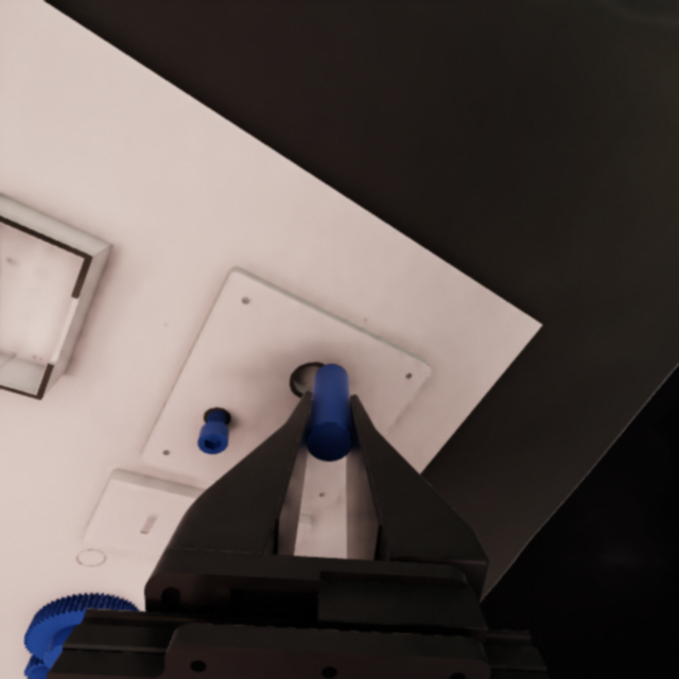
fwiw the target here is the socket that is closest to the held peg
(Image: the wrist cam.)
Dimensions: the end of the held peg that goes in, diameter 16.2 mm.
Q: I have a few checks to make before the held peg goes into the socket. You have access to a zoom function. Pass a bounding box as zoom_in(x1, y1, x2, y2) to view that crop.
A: zoom_in(240, 300, 440, 500)
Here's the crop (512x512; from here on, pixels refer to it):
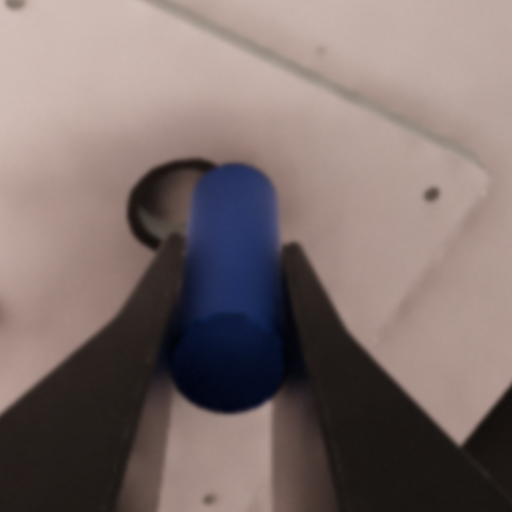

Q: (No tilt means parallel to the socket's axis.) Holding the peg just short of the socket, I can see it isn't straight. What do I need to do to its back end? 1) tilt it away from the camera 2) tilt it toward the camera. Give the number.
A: 1

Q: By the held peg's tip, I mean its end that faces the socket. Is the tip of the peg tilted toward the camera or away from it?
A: away

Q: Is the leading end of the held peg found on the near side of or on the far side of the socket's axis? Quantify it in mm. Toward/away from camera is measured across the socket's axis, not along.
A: 3.0 mm to the near side

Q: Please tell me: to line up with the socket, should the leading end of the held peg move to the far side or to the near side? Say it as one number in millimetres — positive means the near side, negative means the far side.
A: -3.0

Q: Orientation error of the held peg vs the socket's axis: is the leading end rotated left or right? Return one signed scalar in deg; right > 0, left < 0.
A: 9.1

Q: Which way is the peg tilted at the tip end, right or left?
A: Right

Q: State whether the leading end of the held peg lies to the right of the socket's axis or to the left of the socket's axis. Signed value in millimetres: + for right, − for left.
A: 9.4

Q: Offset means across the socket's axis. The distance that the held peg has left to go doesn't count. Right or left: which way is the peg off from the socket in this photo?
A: It's off to the right.
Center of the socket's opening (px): (183, 208)
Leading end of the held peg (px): (234, 202)
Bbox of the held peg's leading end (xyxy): [190, 161, 278, 241]
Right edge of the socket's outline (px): (227, 196)
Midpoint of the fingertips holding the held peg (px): (236, 272)
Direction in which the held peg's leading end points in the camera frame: [-0.01, -0.34, 0.94]
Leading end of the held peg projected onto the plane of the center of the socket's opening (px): (228, 182)
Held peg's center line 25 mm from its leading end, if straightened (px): (261, 285)
